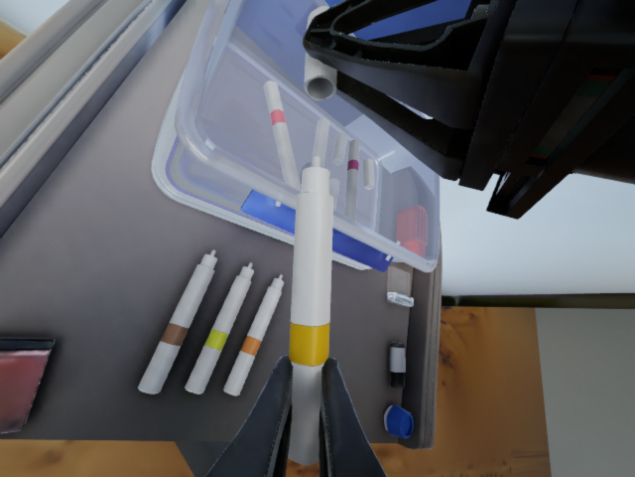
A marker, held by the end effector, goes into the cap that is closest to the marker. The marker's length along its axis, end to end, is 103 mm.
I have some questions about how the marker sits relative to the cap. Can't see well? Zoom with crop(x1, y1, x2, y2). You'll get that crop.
crop(180, 0, 490, 310)
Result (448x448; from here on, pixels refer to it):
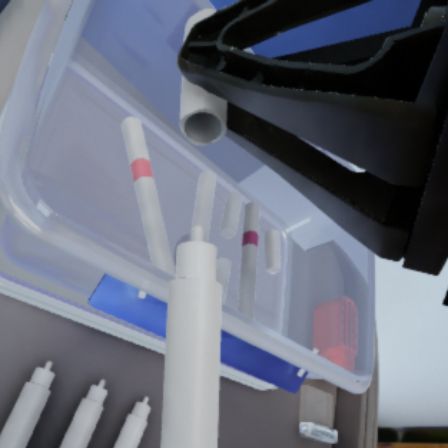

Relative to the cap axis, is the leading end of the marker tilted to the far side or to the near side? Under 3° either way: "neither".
Near side

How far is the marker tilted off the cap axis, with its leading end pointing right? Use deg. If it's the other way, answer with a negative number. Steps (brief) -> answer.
Leading end at (197,225)
50 mm back along its center line: (190,421)
If it were straight, that would be at (191,422)
The difference has a component of 1.0 px left
At about 4.23 px/mm, that's 1.0 / 4.23 = 0.2 mm
Its rear end leans asin(0.2 / 50) = 0° that way
Answer: 0

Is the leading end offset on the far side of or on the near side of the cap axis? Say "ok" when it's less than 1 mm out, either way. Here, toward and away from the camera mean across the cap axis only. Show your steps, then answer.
Leading end at (197,225), cap at (203,128)
Gap along the axis ≈ 33.7 mm
Pushed straight in, it lands at (201,117)
Its miss has a component of 10.5 px to the near side
Scale that way ≈ 2.82 px/mm
Offset = 10.5 / 2.82 = 3.7 mm
Answer: Near side
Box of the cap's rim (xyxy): [184, 112, 221, 142]
